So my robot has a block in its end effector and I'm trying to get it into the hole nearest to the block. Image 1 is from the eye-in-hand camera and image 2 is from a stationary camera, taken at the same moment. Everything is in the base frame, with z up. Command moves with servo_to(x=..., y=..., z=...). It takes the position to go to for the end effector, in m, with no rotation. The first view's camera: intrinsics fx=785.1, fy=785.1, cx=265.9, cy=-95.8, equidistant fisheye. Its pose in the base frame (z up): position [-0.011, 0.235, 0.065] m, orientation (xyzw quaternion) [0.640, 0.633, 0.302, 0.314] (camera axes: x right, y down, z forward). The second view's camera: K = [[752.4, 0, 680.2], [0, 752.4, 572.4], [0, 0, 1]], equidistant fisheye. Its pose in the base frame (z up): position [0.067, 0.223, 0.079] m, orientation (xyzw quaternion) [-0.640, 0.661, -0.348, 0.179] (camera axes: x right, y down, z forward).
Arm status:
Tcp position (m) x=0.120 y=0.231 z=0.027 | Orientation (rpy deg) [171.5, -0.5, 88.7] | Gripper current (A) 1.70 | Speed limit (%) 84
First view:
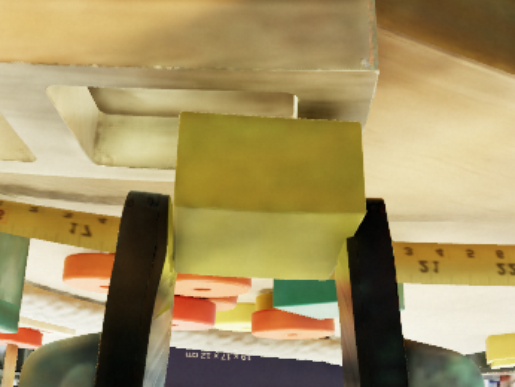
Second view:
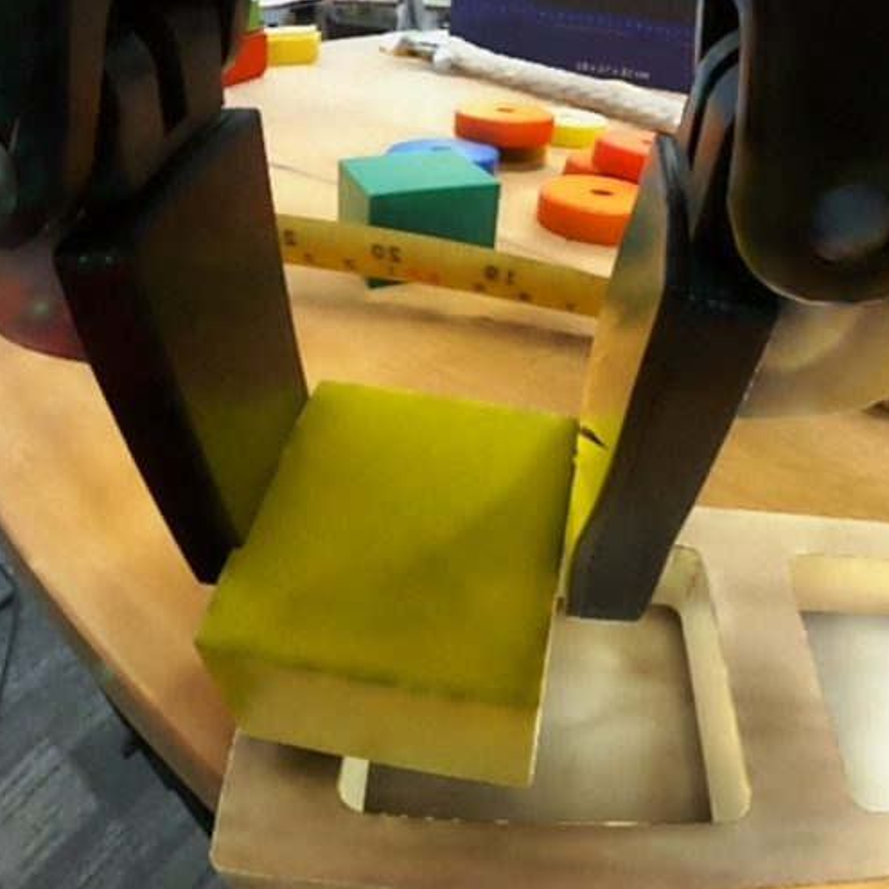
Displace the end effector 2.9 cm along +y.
servo_to(x=0.120, y=0.260, z=0.027)
